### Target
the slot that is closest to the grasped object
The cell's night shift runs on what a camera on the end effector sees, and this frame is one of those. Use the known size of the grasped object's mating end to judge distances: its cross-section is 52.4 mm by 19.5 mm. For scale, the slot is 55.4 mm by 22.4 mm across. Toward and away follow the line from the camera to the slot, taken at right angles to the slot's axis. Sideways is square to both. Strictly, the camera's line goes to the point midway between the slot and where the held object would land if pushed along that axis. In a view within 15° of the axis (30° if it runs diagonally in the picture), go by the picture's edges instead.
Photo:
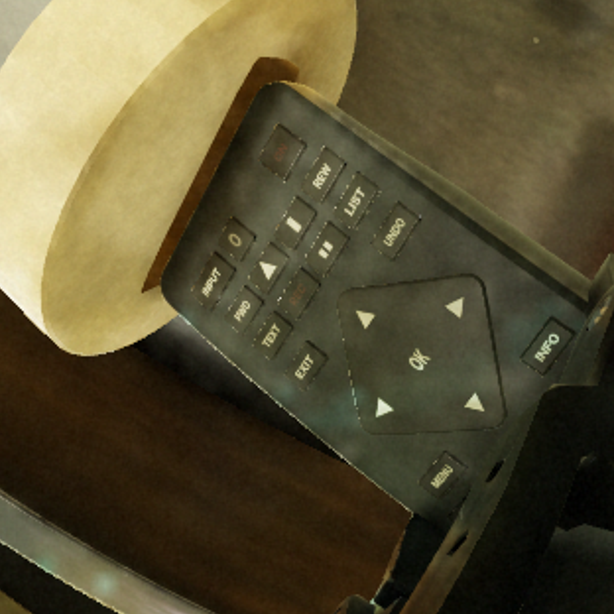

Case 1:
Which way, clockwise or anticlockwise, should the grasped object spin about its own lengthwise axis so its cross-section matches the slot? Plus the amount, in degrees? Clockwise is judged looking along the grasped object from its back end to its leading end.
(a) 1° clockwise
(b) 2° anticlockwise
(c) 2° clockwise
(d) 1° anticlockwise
b
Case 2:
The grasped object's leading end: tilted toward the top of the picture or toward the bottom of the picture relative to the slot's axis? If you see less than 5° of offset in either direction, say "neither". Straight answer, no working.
neither
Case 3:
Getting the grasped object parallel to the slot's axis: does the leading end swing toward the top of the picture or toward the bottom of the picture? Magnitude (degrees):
Down, 3°
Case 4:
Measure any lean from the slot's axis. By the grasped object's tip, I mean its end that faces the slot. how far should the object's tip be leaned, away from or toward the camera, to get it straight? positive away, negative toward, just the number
-5°
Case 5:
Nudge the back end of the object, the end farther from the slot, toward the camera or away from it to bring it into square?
Away from it
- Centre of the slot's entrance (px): [220, 177]
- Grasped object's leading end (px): [229, 182]
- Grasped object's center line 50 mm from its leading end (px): [425, 339]
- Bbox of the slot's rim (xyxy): [142, 57, 295, 293]
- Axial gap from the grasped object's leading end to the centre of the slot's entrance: 1.2 mm
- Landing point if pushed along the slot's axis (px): [225, 179]
